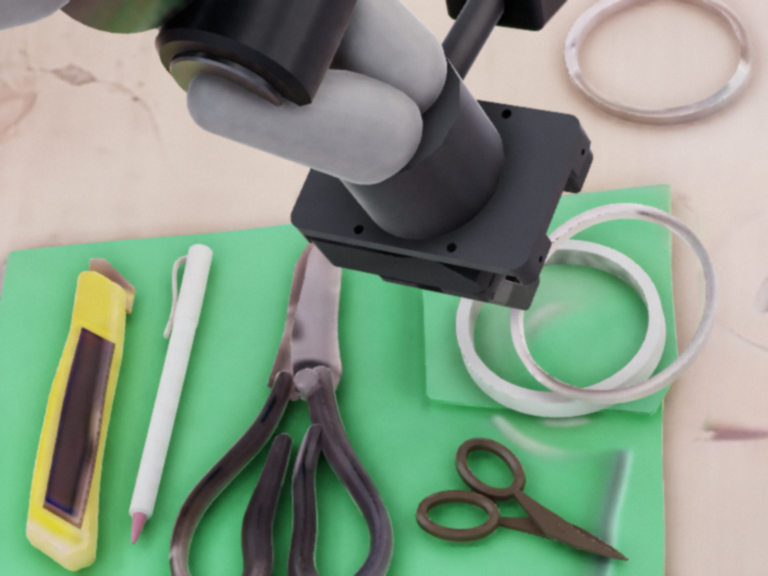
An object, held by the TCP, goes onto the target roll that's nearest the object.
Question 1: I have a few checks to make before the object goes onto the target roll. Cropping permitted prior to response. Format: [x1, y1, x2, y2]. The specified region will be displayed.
[318, 120, 768, 570]
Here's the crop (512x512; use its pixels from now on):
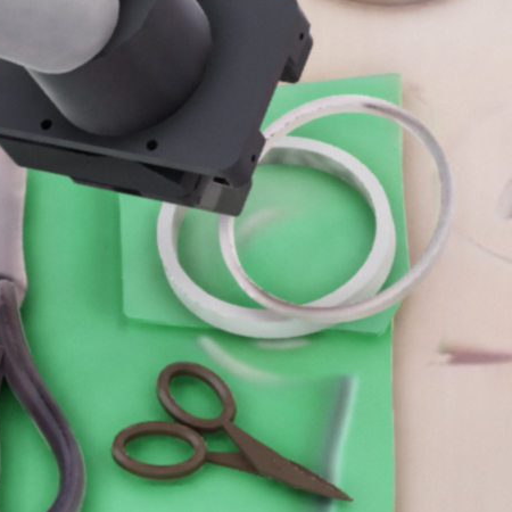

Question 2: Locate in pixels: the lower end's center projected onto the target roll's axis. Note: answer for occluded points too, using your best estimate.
[269, 192]

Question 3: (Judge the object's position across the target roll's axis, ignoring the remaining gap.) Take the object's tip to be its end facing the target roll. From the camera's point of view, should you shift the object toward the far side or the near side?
The far side

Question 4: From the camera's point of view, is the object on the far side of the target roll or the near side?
The near side

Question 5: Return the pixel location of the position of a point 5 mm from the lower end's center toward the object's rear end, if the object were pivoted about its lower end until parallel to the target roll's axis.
[337, 206]

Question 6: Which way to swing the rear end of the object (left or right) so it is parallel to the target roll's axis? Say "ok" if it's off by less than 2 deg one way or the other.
Right

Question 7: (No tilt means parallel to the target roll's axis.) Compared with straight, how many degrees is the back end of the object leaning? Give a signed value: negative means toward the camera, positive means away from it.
-20°

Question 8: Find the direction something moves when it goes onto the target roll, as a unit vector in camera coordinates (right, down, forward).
[0.12, 0.64, 0.76]

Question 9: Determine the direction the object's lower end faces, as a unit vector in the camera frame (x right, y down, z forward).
[0.41, 0.30, 0.86]

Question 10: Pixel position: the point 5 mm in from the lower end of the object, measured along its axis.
[333, 211]

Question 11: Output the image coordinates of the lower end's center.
[337, 215]

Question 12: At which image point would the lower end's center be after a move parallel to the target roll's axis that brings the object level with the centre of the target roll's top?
[340, 247]

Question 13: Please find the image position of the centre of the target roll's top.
[272, 225]

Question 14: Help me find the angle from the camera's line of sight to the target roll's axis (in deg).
39
